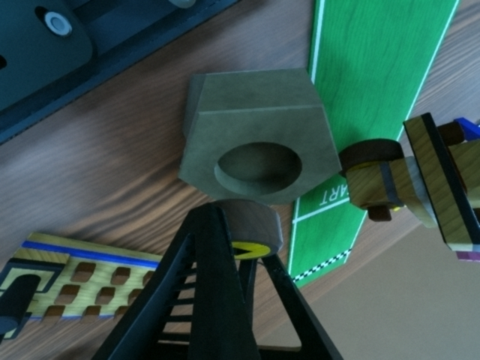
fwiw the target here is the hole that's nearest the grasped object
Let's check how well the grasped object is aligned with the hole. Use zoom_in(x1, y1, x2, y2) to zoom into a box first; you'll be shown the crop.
zoom_in(180, 60, 390, 270)
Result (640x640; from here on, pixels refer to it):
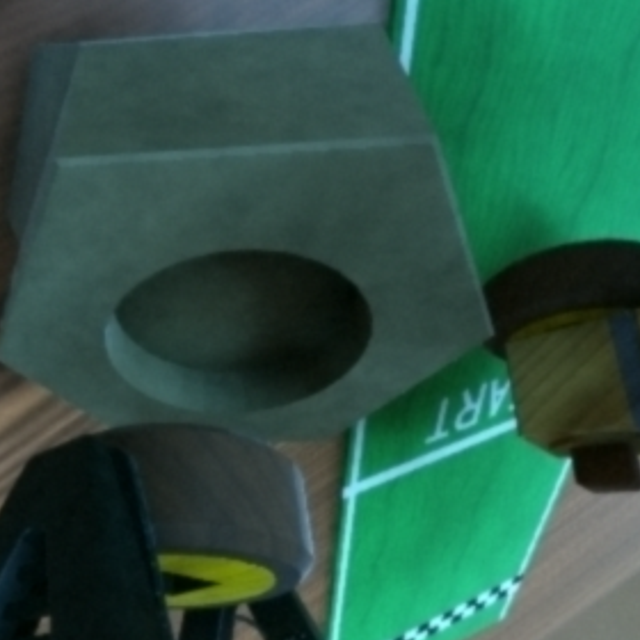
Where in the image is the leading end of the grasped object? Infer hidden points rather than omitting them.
(169, 478)
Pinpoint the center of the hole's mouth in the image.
(236, 348)
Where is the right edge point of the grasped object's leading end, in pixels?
(294, 475)
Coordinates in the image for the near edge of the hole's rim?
(243, 249)
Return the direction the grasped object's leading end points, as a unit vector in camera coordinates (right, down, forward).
[-0.01, -0.82, 0.58]
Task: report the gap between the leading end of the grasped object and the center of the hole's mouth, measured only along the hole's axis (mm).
21.8 mm
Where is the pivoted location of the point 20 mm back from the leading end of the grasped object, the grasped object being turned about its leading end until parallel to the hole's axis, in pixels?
(168, 583)
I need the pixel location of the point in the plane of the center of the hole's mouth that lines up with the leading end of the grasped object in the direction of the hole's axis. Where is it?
(171, 387)
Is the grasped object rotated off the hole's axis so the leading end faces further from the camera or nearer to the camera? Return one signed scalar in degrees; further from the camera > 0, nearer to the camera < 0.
0
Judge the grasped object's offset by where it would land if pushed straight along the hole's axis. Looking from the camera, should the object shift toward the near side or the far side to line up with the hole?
Near side
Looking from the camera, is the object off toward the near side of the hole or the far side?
Far side
